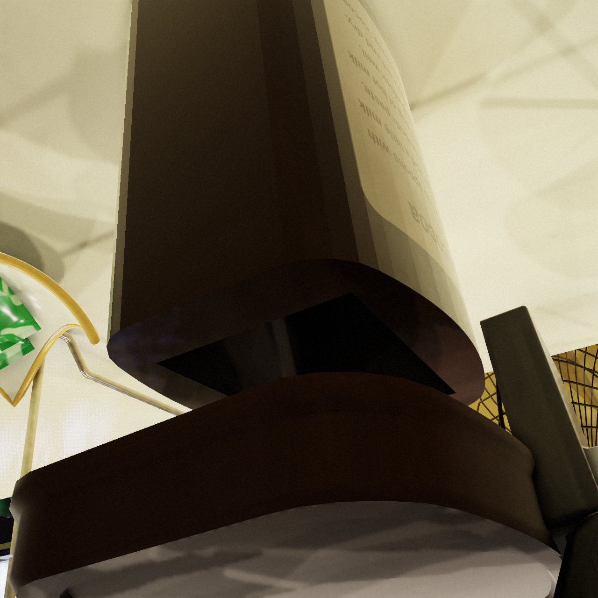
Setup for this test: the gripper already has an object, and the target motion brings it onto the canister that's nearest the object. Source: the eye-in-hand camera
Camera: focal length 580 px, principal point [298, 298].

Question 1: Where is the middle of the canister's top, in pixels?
[325, 380]
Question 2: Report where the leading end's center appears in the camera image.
[338, 525]
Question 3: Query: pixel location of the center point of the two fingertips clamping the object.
[334, 383]
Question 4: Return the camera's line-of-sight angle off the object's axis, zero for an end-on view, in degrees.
74°
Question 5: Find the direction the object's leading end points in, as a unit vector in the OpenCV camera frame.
[-0.09, -0.78, 0.62]
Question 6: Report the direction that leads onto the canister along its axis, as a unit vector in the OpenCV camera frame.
[-0.10, -0.86, 0.50]
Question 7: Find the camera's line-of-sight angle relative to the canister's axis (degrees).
68°
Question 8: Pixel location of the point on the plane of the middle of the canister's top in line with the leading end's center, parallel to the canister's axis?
[315, 350]
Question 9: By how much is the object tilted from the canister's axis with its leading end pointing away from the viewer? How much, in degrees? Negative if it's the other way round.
8
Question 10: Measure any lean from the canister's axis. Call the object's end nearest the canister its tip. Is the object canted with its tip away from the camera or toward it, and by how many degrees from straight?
Tip away from the camera, 8°
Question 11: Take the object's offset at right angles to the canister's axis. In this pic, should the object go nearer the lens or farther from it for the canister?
Farther
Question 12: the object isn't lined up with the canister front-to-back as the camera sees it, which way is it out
forward, toward the camera
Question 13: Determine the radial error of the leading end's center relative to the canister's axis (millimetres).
16 mm
